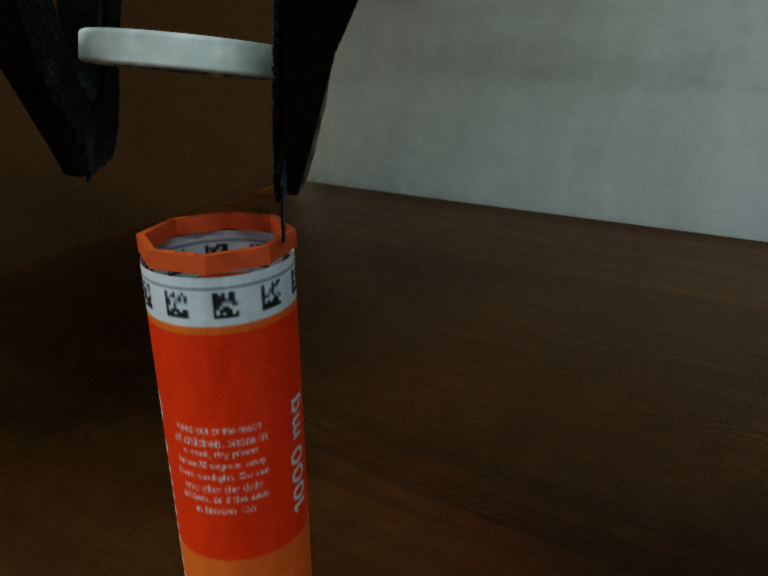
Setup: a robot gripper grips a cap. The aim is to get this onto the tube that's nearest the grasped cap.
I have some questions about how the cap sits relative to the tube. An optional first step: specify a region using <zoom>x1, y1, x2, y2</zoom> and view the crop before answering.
<zoom>70, 0, 410, 340</zoom>
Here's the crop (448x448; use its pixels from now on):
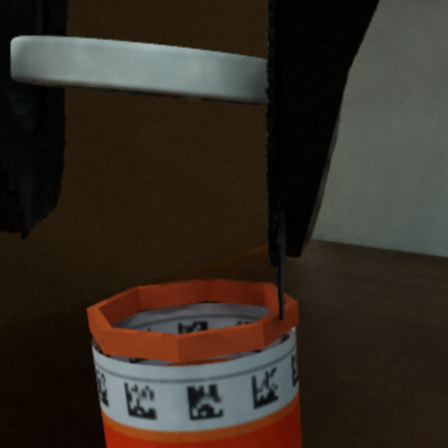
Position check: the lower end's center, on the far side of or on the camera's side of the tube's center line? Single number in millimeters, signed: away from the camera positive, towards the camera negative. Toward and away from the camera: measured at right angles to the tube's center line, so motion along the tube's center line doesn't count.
-1.2
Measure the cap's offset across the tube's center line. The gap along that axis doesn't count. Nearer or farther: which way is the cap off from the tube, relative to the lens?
Nearer
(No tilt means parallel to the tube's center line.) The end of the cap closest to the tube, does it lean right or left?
It leans left.
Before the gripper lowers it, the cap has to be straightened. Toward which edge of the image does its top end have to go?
Left
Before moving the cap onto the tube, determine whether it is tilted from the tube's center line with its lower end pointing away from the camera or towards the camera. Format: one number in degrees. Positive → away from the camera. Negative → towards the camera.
-5.3
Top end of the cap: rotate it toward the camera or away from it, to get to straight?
Toward
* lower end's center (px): (158, 95)
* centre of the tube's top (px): (193, 304)
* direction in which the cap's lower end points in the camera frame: [-0.09, 0.96, 0.25]
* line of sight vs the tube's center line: 73.8°
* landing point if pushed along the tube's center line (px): (180, 308)
